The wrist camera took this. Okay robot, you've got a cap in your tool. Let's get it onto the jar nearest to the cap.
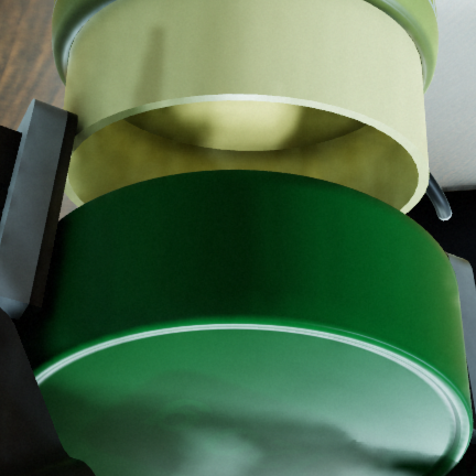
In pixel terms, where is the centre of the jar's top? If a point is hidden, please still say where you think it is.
(244, 187)
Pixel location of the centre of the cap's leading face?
(241, 314)
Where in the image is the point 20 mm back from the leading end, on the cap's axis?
(239, 430)
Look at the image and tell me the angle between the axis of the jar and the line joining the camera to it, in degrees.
65°
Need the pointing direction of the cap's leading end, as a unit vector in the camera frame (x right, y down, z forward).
[-0.02, -0.76, 0.64]
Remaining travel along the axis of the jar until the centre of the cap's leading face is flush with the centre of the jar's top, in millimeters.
22 mm
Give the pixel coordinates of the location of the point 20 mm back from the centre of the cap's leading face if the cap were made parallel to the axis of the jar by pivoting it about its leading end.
(239, 443)
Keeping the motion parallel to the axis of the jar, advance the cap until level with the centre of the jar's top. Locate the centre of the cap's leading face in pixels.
(244, 188)
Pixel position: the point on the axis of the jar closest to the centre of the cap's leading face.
(242, 314)
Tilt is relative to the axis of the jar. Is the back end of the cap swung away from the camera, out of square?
No
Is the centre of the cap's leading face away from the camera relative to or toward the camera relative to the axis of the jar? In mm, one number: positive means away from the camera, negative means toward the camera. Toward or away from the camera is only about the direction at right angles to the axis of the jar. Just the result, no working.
0
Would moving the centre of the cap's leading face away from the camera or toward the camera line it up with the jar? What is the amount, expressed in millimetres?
0 mm
